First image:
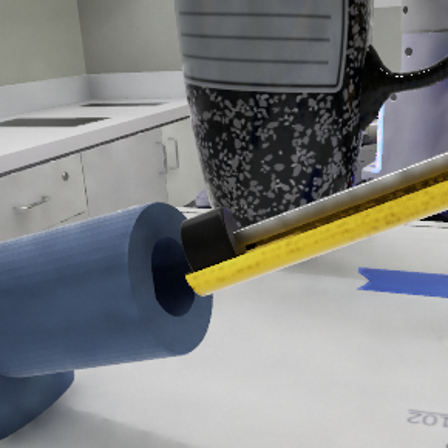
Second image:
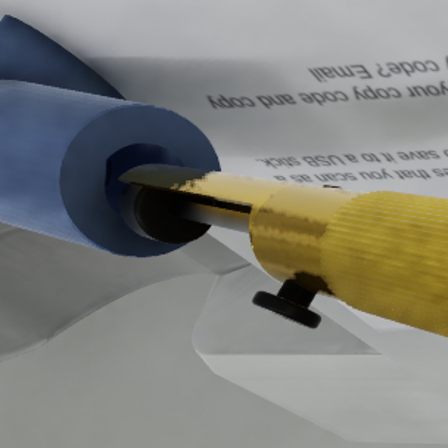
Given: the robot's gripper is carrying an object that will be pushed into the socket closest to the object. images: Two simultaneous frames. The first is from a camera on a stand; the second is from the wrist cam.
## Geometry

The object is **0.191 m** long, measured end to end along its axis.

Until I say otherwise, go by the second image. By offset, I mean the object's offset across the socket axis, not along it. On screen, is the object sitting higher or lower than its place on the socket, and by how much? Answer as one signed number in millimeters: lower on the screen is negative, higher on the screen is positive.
-3.4 mm

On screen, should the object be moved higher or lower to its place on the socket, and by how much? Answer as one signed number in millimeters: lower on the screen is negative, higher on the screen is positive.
+3.4 mm

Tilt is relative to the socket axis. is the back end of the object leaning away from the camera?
no
